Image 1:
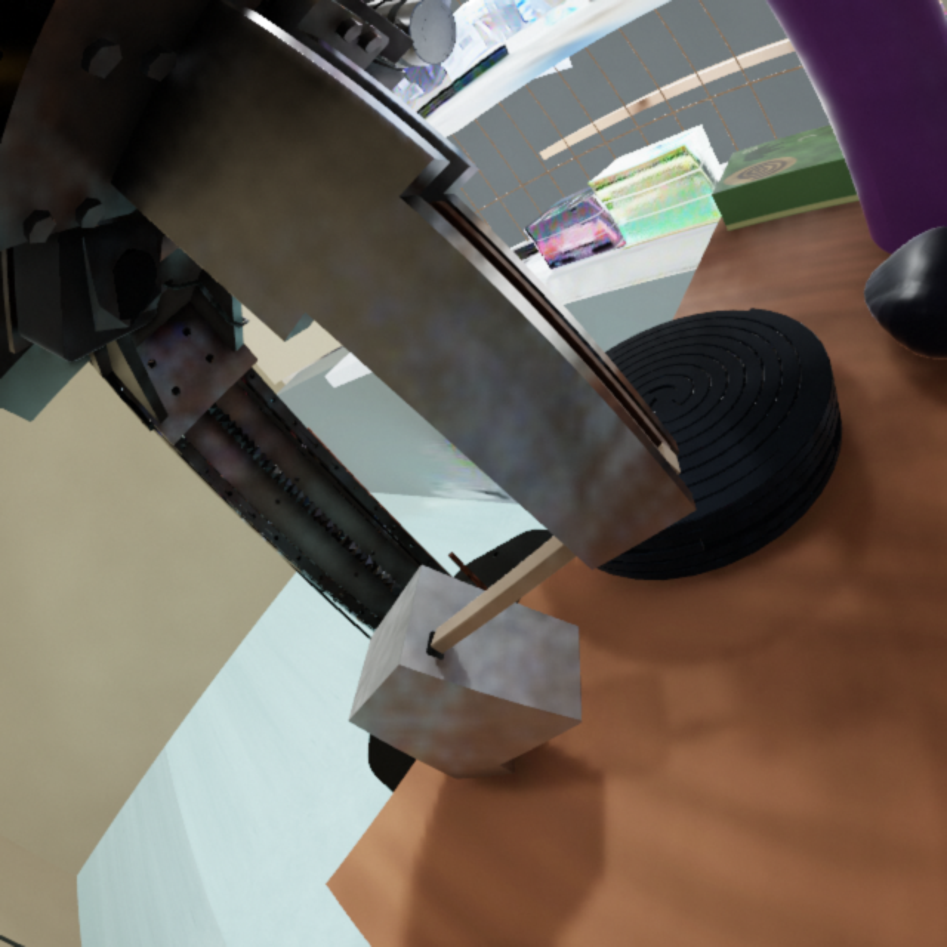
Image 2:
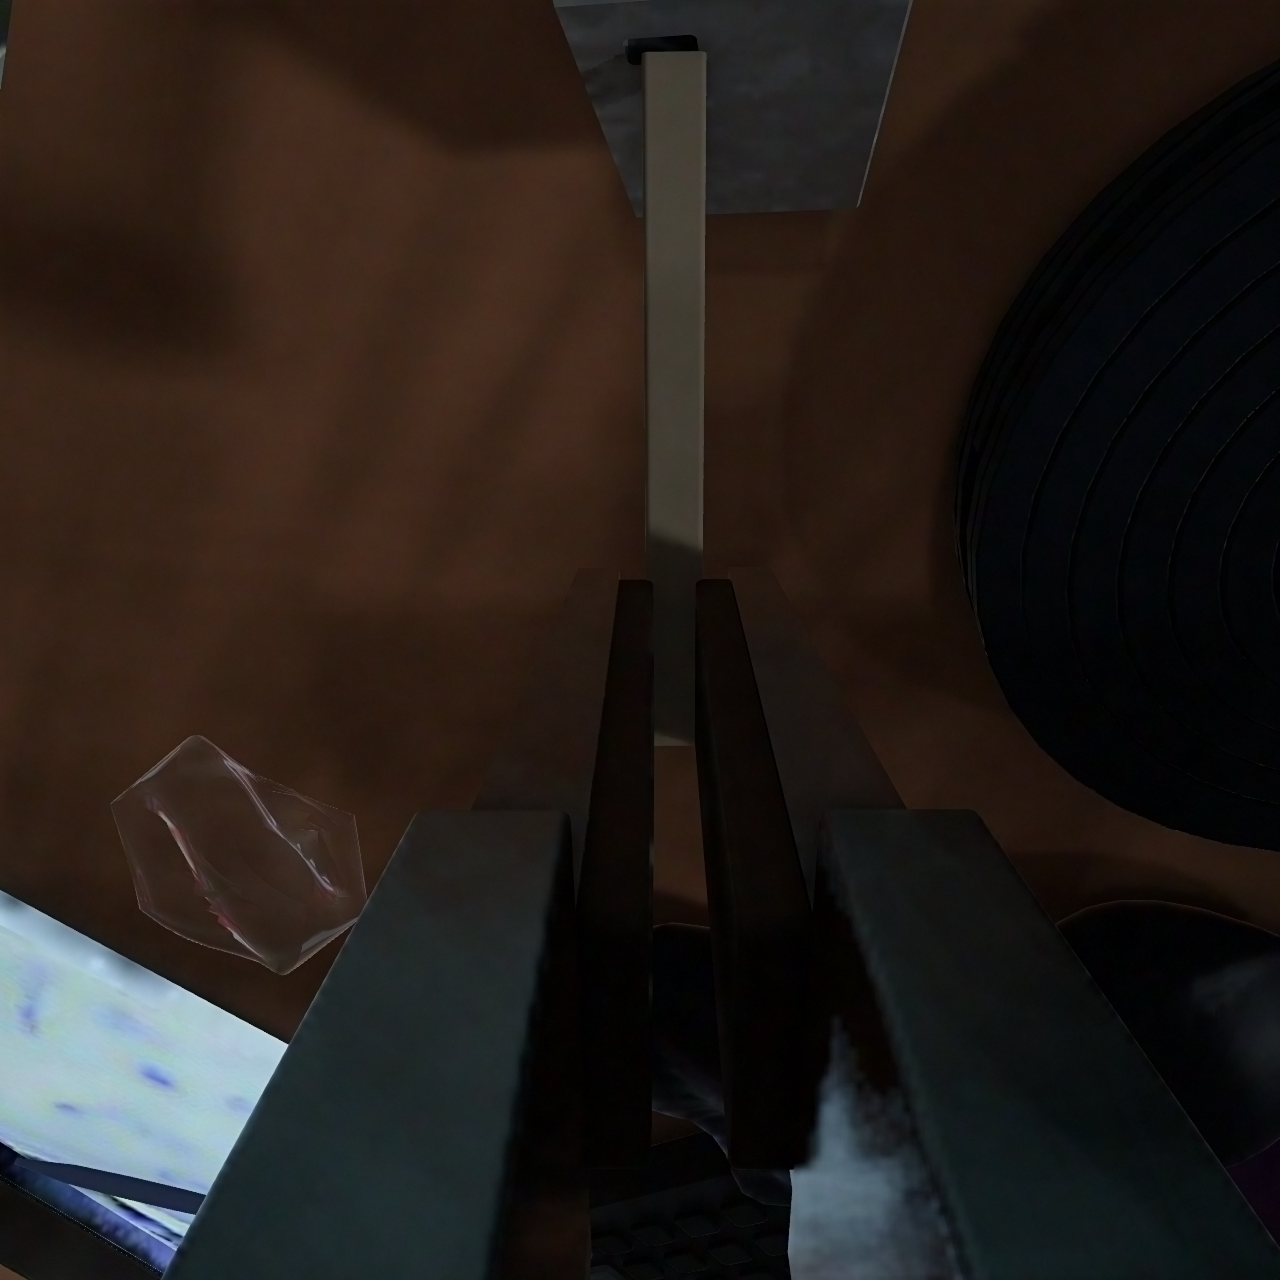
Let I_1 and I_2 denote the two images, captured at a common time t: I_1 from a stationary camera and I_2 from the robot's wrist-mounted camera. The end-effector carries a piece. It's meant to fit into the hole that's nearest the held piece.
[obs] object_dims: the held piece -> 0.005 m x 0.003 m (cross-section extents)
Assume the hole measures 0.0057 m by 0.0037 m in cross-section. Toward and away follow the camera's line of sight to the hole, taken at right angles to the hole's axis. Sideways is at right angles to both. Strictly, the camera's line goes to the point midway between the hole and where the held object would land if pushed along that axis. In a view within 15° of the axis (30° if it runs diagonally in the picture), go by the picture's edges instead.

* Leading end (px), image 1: [440, 640]
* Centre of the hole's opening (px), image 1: [436, 645]
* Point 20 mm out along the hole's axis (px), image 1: [485, 592]
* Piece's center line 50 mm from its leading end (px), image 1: [637, 486]
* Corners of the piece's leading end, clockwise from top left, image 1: [437, 627], [449, 634], [442, 654], [430, 646]
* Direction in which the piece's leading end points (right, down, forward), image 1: [-0.58, 0.61, 0.54]
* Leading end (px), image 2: [673, 59]
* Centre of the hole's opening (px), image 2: [661, 50]
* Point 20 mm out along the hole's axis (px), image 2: [658, 314]
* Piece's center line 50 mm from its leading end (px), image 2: [673, 673]
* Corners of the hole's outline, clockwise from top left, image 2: [621, 39], [696, 34], [699, 60], [629, 65]
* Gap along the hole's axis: 0.05 cm
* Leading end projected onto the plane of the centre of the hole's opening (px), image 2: [673, 51]
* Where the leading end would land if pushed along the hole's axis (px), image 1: [438, 641]
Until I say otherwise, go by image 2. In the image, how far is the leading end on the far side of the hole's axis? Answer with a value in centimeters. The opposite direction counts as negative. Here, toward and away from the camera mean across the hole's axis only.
0.02
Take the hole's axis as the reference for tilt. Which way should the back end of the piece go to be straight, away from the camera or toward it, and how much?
Toward the camera, 8 degrees.
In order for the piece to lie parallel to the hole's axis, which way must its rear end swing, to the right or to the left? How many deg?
Left, 1 degree
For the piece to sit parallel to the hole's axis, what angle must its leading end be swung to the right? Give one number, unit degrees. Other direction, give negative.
1
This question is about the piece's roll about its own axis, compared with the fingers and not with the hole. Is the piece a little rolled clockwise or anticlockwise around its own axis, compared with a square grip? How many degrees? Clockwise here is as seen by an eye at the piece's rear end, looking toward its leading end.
Clockwise, 1 degree
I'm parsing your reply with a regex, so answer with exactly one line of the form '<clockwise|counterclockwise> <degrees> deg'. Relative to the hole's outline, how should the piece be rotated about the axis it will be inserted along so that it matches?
counterclockwise 8 deg
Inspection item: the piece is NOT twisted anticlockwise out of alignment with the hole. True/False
True
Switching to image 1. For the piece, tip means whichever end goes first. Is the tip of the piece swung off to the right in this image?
No.
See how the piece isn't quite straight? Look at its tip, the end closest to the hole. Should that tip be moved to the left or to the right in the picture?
Right
